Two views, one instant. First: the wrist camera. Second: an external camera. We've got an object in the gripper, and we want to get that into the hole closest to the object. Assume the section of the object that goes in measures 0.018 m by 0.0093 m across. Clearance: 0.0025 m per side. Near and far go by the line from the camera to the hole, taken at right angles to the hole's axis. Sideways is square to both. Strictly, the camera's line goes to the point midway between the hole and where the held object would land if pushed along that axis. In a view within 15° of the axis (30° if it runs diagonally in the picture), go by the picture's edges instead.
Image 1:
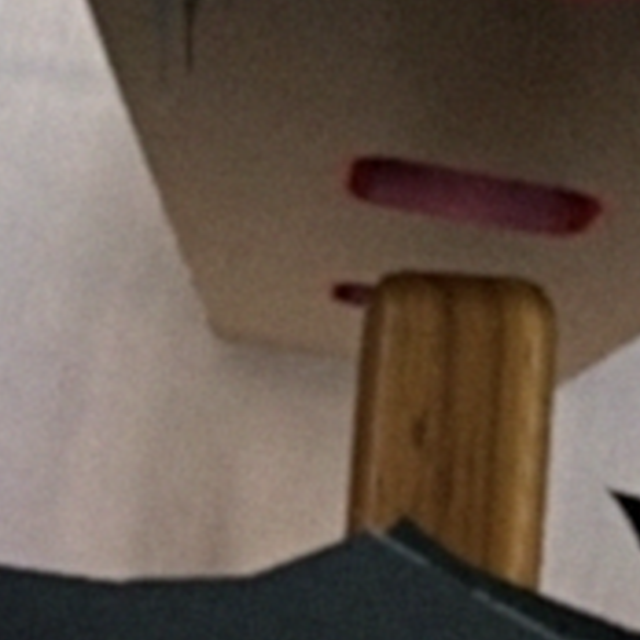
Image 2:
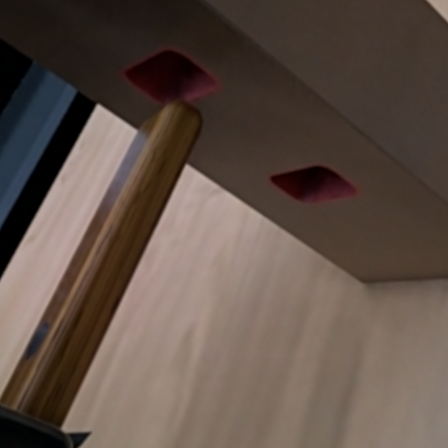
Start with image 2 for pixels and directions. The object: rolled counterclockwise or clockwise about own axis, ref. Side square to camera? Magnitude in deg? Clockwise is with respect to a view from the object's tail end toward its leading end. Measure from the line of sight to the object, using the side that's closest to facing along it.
clockwise, 15 degrees
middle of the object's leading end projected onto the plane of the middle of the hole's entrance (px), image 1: [471, 215]
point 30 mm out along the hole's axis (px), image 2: [111, 195]

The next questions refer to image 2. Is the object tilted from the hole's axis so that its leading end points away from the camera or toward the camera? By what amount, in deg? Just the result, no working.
away, 4 degrees

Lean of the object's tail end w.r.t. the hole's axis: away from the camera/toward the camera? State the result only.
toward
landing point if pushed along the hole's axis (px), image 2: [188, 91]
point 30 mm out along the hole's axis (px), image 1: [423, 526]
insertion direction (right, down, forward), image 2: [0.30, -0.82, 0.49]
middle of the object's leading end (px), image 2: [177, 112]
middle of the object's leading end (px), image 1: [462, 276]
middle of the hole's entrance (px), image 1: [471, 198]
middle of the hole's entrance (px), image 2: [170, 79]

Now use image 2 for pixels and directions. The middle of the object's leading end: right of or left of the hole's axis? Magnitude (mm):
right, 5 mm

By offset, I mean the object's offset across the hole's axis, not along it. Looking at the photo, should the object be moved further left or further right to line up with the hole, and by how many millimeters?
Further left, 5 mm
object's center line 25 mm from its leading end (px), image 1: [443, 542]

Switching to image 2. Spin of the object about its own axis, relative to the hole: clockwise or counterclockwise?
counterclockwise

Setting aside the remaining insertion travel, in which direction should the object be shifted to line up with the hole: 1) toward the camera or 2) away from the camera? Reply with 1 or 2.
1

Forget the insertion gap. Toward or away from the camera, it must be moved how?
Toward the camera
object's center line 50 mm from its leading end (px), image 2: [73, 322]

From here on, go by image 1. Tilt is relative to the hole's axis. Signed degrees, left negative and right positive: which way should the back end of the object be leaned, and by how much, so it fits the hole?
-4°
